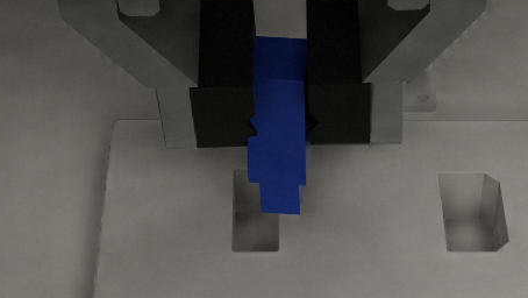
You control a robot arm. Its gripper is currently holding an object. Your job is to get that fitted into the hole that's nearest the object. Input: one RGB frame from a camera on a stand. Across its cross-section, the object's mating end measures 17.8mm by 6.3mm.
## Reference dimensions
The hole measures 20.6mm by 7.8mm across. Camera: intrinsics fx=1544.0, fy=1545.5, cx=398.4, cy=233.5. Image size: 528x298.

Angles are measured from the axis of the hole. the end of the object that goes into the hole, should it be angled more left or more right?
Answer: left
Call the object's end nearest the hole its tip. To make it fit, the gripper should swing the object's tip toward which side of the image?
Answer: Left
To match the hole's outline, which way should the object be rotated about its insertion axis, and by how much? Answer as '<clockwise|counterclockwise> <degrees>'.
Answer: counterclockwise 7
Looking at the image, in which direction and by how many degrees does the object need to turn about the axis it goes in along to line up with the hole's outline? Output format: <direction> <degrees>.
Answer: counterclockwise 7
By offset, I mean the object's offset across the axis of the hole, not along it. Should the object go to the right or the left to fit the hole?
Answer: It should go to the left.
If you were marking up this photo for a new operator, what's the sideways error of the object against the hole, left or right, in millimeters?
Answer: Right, 5.3 mm
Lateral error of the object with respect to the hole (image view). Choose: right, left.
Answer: Right
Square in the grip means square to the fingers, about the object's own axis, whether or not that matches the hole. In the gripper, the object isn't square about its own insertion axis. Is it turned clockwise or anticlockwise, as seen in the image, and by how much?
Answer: clockwise, 7°
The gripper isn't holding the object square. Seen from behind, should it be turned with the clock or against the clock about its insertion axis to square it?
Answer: It should be turned against the clock.
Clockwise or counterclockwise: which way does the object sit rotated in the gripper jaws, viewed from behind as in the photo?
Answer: Clockwise
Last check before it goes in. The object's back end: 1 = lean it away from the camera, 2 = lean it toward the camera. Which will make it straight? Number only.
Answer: 1
